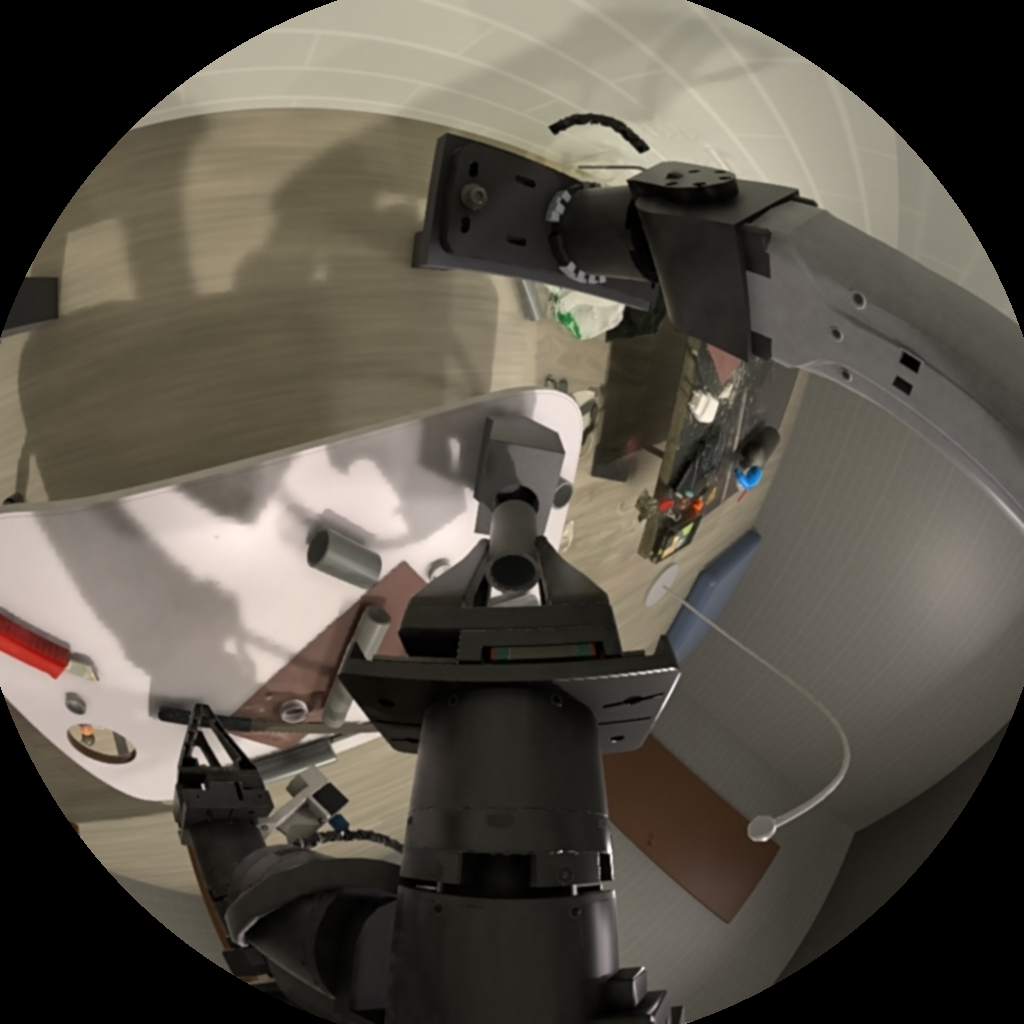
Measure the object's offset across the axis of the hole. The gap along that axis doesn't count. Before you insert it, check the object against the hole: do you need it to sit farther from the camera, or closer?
Closer
